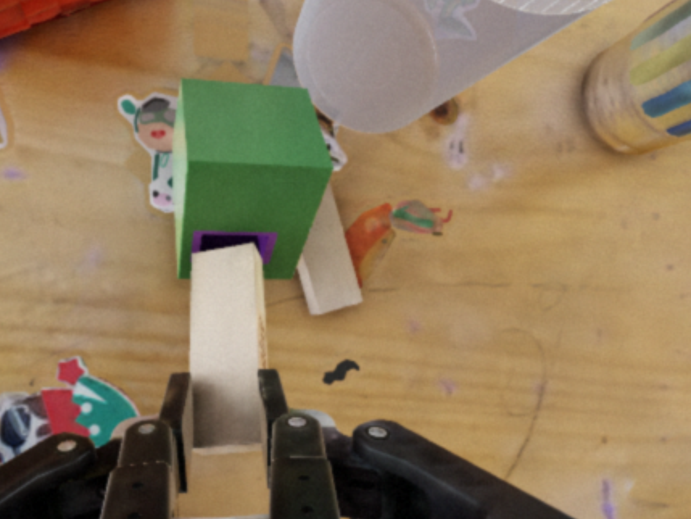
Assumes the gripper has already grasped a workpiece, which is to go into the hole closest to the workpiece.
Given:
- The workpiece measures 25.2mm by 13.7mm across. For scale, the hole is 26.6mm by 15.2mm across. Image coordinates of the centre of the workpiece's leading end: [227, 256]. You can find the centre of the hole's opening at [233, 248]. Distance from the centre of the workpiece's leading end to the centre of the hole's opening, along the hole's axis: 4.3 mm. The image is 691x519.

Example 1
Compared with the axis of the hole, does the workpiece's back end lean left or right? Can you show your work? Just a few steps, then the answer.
Leading end at [227, 256]
50 mm back along its center line: [229, 378]
If it were straight, that would be at [241, 369]
The difference has a component of 13.6 px left
At about 2.91 px/mm, that's 13.6 / 2.91 = 4.7 mm
Its back end leans asin(4.7 / 50) = 5° that way, so its leading end points right
=> Left

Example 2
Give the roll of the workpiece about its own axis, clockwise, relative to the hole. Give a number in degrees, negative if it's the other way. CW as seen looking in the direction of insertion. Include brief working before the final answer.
Across its leading end, its midline runs from [197, 261] to [258, 251]
Matched to the hole, that would run from [195, 254] to [258, 258]
So it's rolled about 25° counterclockwise
=> -25

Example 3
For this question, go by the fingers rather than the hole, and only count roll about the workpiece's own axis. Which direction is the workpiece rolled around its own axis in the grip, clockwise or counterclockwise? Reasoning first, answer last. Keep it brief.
Across its leading end, its midline runs from [197, 261] to [258, 251]
Square in the fingers, that would run from [195, 256] to [259, 255]
So it's rolled about 17° counterclockwise
=> Counterclockwise

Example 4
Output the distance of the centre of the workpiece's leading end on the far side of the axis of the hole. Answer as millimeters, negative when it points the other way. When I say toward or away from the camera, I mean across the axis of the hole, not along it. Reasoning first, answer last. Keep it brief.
Leading end at [227, 256], hole at [233, 248]
Gap along the axis ≈ 4.3 mm
Pushed straight in, it lands at [226, 248]
Its miss has a component of 0.6 px toward the camera
Scale that way ≈ 1.66 px/mm
Offset = 0.6 / 1.66 = 0.4 mm
=> -0.4

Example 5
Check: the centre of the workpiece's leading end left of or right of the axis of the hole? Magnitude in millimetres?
Left, 2.7 mm

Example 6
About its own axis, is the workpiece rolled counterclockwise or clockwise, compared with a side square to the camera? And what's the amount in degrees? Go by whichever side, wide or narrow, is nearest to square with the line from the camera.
Counterclockwise, 17°

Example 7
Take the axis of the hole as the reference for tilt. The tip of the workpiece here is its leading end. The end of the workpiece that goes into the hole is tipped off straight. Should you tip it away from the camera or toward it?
away

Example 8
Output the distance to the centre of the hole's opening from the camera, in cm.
19.9 cm

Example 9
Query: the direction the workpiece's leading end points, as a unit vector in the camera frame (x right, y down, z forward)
[-0.03, -0.90, 0.44]

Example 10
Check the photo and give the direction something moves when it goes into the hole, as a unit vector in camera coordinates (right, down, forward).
[-0.11, -0.81, 0.57]

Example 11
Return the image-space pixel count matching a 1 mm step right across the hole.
2.5
